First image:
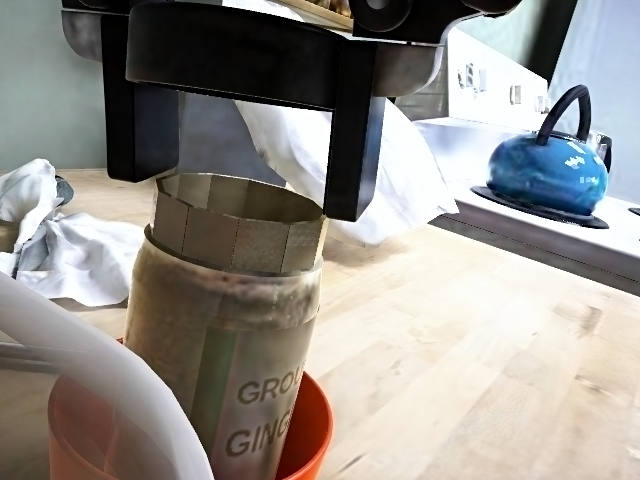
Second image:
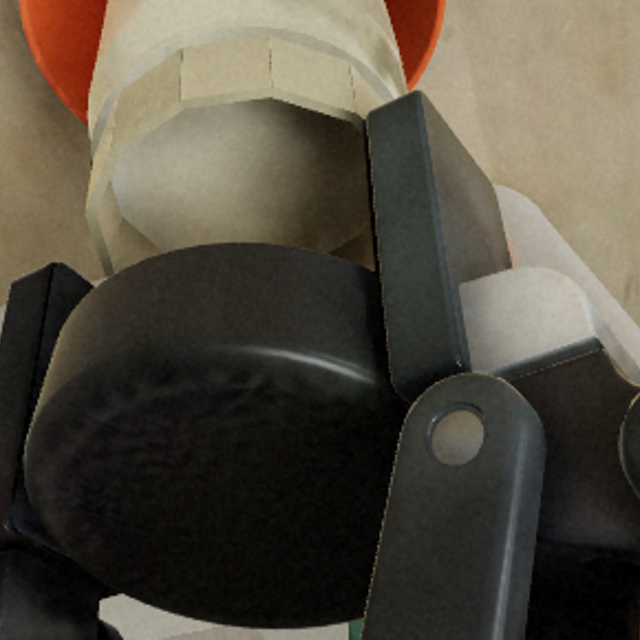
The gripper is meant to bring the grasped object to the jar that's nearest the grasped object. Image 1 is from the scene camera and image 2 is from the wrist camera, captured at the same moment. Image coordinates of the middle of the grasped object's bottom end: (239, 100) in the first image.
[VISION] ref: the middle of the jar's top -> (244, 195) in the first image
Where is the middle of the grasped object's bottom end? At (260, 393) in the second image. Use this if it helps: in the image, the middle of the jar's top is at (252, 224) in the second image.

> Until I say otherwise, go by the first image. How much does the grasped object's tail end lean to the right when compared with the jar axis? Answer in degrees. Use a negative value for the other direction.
-4
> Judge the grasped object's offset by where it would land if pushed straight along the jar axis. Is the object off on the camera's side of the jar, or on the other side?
the camera's side
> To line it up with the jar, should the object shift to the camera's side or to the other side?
the other side
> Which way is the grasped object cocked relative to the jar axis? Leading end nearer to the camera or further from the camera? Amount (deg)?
nearer, 5°
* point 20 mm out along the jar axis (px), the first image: (259, 114)
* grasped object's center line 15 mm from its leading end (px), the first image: (246, 30)
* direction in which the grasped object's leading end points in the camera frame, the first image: [-0.13, 0.97, 0.22]
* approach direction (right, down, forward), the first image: [-0.21, 0.94, 0.28]
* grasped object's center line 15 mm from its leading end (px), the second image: (249, 509)
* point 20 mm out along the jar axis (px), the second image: (257, 341)
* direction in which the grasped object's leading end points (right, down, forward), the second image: [0.07, -0.59, 0.80]
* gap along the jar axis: 22.5 mm
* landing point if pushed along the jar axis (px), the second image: (255, 259)
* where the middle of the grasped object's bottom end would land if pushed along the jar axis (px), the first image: (223, 195)
